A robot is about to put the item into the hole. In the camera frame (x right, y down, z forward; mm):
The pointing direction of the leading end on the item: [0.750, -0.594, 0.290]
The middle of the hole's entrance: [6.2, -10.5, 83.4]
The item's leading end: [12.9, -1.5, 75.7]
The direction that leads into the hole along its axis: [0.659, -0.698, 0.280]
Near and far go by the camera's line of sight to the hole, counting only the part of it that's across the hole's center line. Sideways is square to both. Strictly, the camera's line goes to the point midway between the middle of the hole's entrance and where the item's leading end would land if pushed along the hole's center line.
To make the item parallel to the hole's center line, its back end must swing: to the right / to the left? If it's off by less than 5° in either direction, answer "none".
right

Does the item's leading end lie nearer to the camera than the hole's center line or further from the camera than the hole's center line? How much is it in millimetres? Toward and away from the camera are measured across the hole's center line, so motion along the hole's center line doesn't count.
nearer, 6.4 mm

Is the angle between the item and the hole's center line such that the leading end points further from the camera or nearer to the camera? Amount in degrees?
further, 1°

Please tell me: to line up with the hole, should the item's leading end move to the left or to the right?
left
